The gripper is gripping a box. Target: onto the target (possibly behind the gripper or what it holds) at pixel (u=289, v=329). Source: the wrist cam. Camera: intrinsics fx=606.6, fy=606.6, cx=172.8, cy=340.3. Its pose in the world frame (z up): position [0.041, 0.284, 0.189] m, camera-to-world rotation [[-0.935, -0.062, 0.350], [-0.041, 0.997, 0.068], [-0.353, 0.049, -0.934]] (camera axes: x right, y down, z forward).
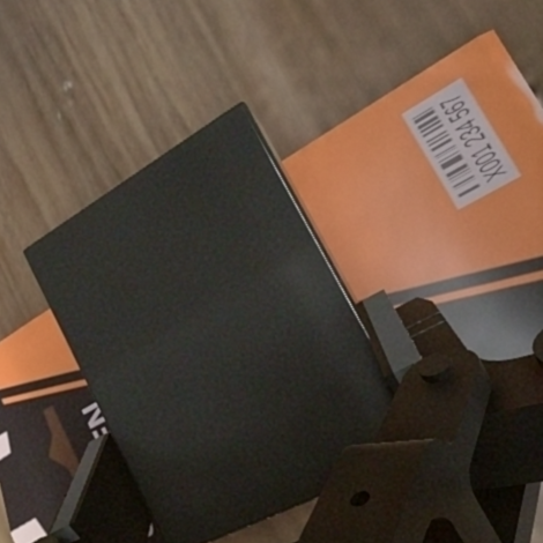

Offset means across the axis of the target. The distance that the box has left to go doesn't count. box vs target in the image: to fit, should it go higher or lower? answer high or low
high
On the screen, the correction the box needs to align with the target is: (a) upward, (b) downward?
(a) upward
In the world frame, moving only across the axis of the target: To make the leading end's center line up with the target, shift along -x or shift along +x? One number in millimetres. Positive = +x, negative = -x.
-12.0
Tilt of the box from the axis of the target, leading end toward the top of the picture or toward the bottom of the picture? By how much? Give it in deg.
1° up
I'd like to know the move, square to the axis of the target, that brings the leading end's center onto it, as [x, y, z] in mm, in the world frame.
[-12.0, -1.2, 0.0]
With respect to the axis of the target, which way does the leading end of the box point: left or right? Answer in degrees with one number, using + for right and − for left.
-1
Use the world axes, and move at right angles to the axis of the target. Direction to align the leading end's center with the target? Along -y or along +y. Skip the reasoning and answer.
-y
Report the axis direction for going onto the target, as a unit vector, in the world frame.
[0.00, 0.00, -1.00]
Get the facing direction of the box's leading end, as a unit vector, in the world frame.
[0.01, -0.01, -1.00]
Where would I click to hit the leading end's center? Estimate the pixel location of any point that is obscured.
(225, 335)
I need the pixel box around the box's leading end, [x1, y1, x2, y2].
[57, 121, 430, 532]
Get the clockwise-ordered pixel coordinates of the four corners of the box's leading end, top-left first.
(57, 254), (259, 121), (430, 432), (194, 532)
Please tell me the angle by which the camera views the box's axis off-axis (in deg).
15
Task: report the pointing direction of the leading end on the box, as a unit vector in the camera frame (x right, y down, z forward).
[0.34, -0.06, 0.94]
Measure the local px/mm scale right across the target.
3.3
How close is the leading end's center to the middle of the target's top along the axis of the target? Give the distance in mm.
Unclear from nearly end-on: probably 25 to 44 mm. A look from the side would settle it.
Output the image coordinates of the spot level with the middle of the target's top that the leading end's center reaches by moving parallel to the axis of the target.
(250, 331)
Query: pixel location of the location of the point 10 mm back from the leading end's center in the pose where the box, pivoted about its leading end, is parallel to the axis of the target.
(214, 336)
